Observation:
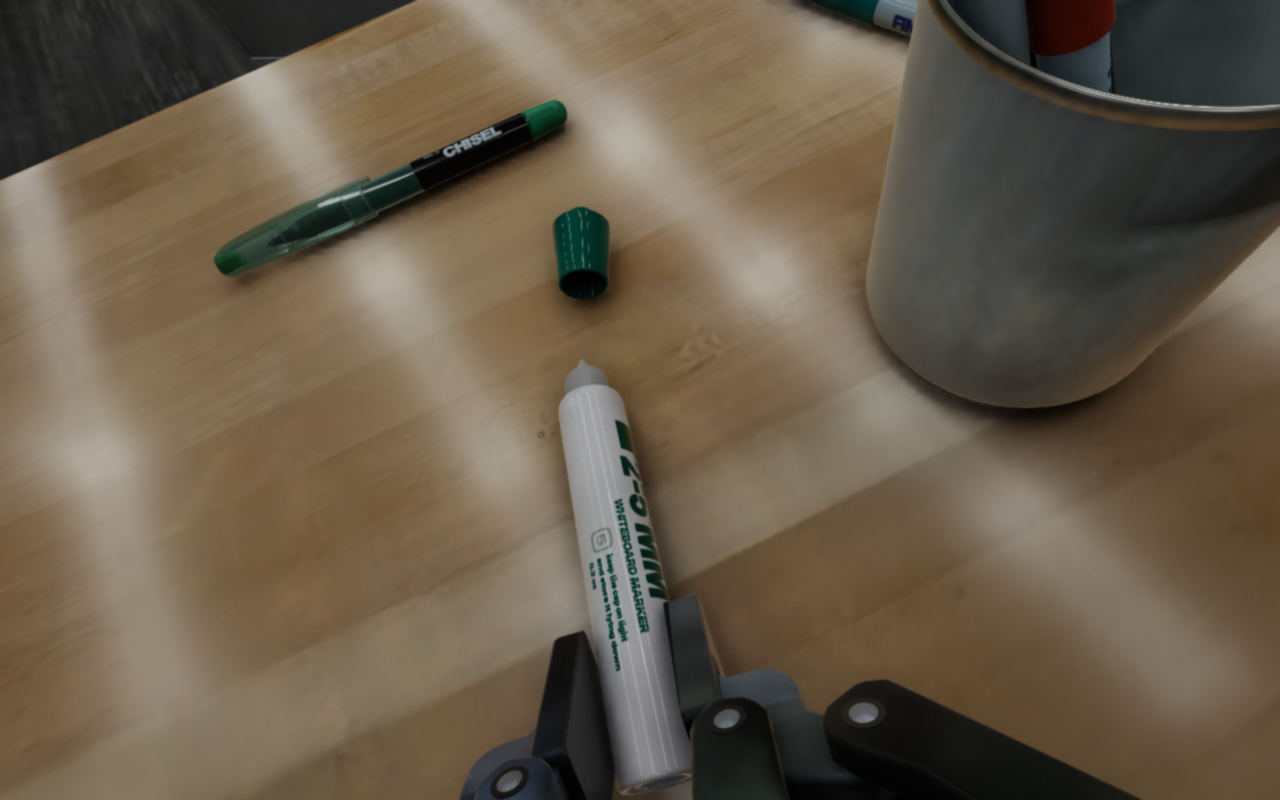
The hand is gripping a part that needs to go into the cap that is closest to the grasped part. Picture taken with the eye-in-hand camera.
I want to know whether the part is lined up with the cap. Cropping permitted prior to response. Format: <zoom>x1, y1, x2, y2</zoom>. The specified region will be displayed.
<zoom>430, 220, 750, 540</zoom>
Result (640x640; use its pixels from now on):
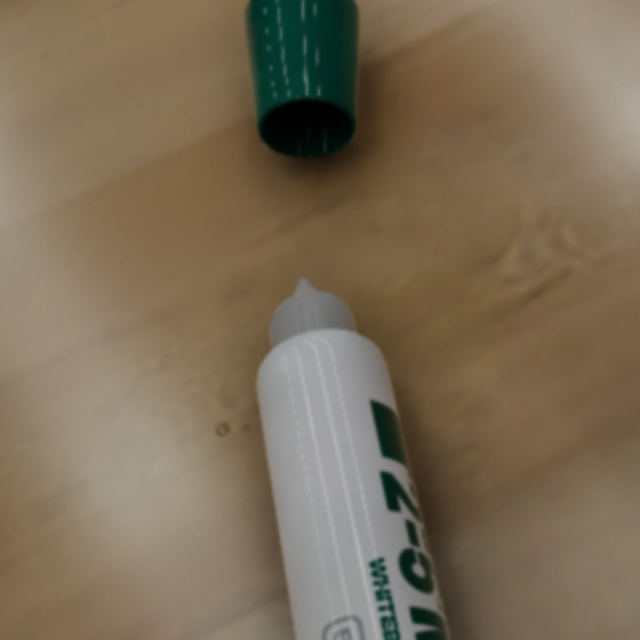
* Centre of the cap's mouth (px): (307, 129)
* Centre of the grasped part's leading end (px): (303, 281)
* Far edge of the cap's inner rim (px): (308, 156)
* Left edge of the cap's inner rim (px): (261, 130)
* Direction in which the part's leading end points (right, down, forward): [-0.20, -0.79, 0.59]
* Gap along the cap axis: 26.3 mm
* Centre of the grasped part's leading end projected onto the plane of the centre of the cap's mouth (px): (296, 131)
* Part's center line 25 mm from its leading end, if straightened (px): (309, 442)
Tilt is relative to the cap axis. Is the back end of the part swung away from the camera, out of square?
No
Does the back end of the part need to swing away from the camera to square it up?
Yes
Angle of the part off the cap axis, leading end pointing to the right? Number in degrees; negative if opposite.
-7
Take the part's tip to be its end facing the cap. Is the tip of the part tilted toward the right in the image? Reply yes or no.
no
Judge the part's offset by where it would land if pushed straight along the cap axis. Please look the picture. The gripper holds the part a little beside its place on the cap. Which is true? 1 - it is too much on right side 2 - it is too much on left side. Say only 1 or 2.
2
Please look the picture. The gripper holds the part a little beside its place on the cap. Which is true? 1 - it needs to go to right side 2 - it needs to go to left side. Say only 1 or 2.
1
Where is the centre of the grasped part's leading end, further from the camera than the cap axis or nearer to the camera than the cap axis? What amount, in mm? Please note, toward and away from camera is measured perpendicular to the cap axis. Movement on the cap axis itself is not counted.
0.5 mm further
